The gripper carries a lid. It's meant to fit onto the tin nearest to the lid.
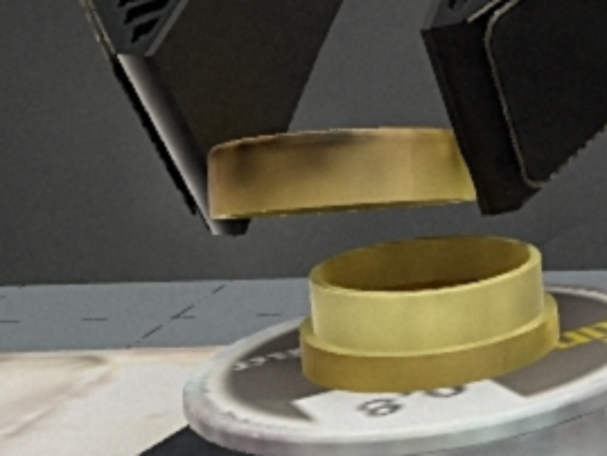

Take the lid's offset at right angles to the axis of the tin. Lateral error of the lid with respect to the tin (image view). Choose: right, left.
Left
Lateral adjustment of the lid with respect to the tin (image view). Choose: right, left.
Right
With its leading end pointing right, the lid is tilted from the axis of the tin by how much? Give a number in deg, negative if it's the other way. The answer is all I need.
-1
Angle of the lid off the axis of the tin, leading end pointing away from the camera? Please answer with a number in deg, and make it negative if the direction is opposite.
-13
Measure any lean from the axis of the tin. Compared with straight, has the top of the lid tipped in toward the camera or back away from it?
It has tipped 13 degrees back away from the camera.
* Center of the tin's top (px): (427, 261)
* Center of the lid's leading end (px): (348, 208)
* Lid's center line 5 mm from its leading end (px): (346, 165)
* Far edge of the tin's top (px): (421, 236)
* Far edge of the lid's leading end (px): (351, 211)
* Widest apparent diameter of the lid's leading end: 269 px
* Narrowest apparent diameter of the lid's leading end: 9 px
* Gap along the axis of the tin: 7.1 mm
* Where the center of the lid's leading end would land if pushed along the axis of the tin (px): (353, 267)
